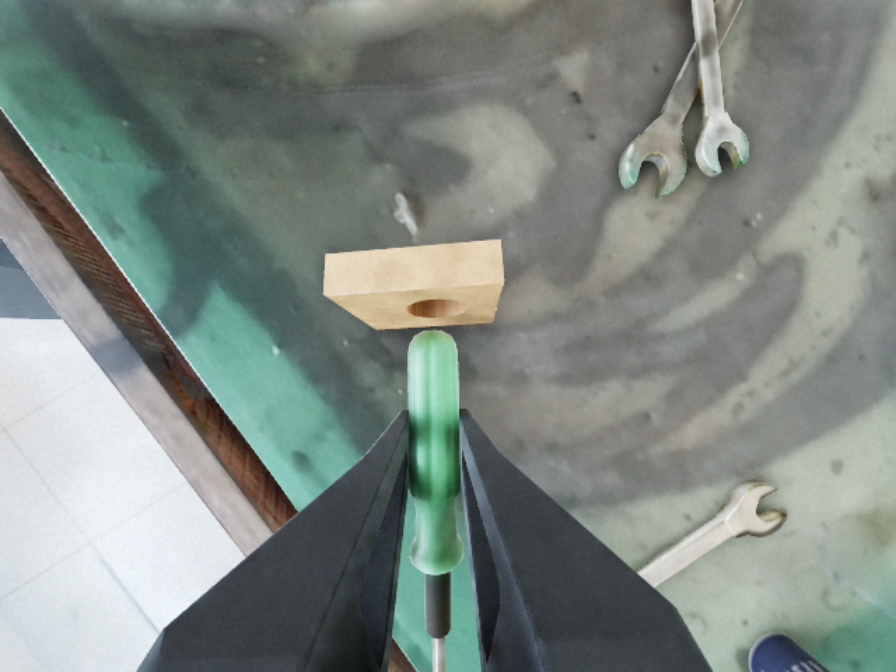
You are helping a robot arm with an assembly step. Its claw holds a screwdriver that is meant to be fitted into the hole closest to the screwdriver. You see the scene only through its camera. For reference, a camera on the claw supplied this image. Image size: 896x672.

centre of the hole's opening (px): (437, 309)
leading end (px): (432, 330)
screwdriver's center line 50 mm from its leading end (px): (435, 462)
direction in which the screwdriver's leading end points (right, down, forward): [-0.03, -0.99, 0.11]
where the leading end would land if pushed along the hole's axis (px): (432, 311)
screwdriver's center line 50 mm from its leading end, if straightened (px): (436, 466)
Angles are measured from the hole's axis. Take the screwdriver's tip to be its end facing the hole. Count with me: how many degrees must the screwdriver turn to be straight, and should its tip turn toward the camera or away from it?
6.0 degrees, away from the camera.
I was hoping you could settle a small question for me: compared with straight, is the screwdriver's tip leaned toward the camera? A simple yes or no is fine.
Yes
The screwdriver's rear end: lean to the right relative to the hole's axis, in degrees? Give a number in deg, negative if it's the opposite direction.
-0.6
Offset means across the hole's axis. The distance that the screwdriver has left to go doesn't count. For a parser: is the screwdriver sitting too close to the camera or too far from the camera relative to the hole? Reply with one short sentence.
It is too far from the camera.
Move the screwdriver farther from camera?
No
